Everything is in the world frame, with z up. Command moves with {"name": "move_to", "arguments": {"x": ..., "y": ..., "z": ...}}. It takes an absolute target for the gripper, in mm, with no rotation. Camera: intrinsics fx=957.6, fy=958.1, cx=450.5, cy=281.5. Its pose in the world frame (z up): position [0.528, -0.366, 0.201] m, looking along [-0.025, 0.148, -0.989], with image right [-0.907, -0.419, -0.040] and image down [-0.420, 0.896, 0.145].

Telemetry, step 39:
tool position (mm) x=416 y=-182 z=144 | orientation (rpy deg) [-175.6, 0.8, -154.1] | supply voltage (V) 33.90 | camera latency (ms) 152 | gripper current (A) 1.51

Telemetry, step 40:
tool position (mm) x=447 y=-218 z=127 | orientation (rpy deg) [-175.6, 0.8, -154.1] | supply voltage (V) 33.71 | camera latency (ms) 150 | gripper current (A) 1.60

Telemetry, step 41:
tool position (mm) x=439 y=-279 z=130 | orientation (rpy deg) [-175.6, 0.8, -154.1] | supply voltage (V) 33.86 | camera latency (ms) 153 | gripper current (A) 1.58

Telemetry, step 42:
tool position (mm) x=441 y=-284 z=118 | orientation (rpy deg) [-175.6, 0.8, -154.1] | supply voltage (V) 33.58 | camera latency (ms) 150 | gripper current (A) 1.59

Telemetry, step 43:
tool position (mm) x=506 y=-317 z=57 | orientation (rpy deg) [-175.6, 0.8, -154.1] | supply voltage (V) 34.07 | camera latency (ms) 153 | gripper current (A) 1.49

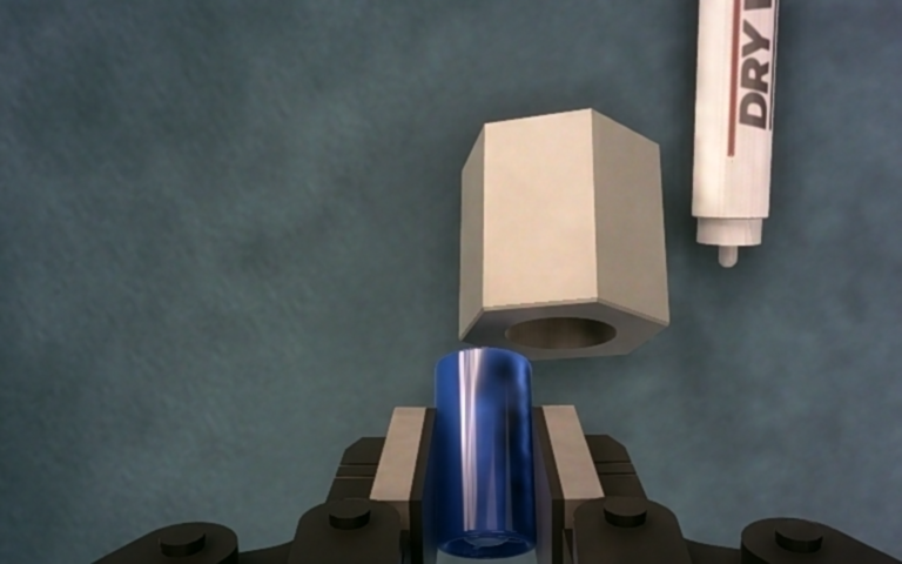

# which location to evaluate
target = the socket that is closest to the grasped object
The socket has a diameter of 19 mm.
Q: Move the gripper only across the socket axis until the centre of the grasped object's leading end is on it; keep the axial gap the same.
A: {"name": "move_to", "arguments": {"x": 494, "y": -323, "z": 57}}
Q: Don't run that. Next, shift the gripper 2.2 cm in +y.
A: {"name": "move_to", "arguments": {"x": 506, "y": -295, "z": 57}}
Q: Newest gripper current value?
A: 1.49 A
